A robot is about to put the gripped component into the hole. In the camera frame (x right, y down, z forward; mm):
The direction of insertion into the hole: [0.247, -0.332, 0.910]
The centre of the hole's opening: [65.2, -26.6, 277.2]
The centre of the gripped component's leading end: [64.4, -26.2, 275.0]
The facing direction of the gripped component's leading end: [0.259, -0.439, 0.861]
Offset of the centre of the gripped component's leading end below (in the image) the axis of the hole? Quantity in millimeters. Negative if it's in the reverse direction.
-0.5
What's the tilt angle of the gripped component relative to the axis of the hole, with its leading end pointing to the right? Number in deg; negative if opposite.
+1
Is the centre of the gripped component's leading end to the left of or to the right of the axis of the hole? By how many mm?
Left, 0.2 mm
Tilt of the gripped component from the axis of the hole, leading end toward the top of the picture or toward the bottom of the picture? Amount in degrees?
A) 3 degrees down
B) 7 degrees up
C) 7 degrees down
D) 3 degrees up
B
